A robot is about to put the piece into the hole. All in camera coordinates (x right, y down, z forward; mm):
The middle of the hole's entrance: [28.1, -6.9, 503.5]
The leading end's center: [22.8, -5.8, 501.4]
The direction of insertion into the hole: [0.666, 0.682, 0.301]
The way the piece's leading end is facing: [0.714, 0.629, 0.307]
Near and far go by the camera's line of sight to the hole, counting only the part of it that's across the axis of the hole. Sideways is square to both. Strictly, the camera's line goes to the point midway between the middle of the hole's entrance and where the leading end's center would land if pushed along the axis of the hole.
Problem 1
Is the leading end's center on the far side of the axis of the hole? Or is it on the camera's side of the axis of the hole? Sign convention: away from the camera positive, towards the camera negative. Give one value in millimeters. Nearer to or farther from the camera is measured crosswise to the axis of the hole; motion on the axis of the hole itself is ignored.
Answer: -1.2
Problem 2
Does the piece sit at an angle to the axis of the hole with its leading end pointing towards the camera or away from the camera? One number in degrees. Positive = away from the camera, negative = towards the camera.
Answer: 1
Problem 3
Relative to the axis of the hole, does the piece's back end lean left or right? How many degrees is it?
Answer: 4 degrees left
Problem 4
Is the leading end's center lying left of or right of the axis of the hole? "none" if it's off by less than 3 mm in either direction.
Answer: Left
